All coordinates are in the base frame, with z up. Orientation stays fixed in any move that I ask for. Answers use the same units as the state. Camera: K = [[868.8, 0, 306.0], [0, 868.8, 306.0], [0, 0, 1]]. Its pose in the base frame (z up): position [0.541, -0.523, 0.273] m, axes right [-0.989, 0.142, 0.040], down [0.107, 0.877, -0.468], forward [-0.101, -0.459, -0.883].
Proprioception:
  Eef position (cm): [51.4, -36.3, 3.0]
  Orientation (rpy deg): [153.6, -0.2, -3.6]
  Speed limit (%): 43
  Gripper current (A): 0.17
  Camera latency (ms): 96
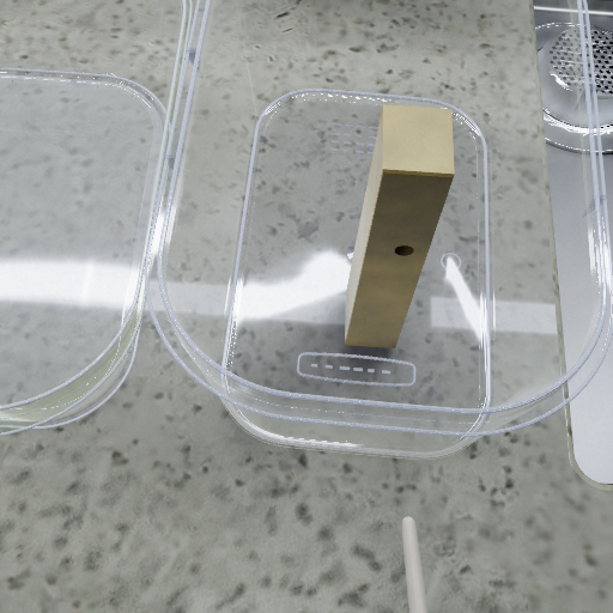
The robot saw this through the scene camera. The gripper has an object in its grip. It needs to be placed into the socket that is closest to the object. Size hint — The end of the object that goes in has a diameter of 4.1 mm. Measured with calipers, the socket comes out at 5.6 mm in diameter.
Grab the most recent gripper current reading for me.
0.17 A
